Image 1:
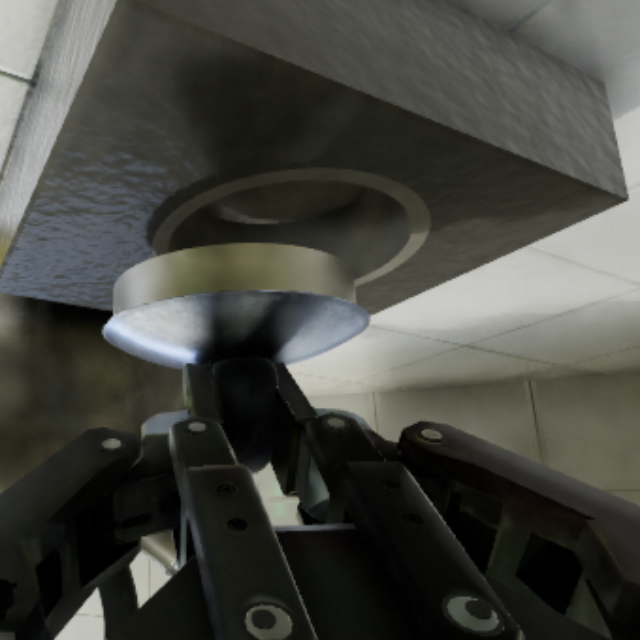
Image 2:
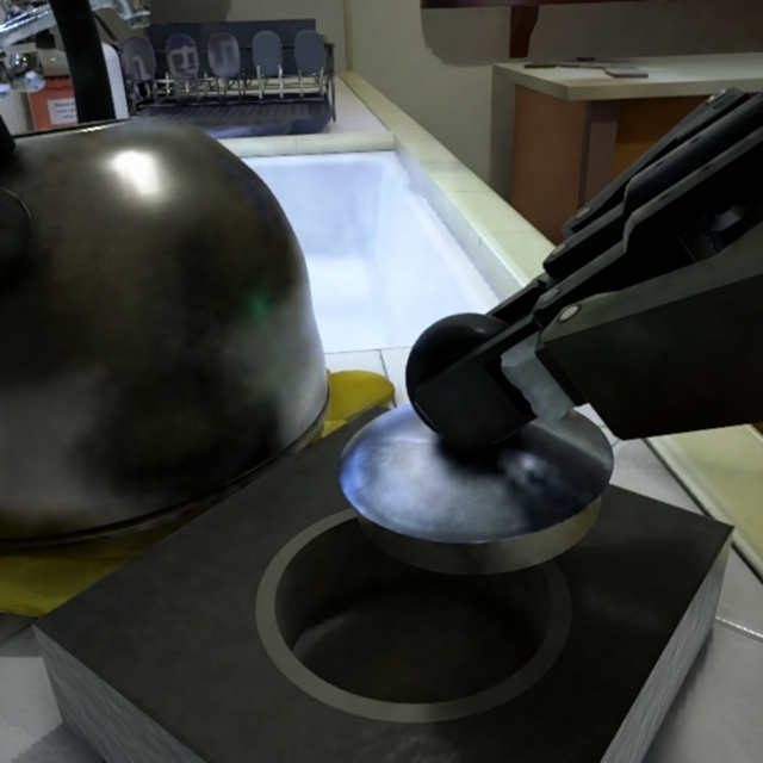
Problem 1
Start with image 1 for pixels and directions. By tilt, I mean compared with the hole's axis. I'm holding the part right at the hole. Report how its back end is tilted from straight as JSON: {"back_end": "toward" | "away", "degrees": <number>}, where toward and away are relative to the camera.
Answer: {"back_end": "away", "degrees": 5}

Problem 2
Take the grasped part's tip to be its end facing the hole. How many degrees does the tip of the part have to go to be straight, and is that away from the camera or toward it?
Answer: 5°, away from the camera

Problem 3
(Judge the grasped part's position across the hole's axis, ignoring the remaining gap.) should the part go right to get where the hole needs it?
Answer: yes

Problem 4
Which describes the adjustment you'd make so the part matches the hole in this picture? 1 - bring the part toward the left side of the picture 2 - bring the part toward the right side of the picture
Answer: 2

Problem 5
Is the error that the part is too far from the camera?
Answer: No
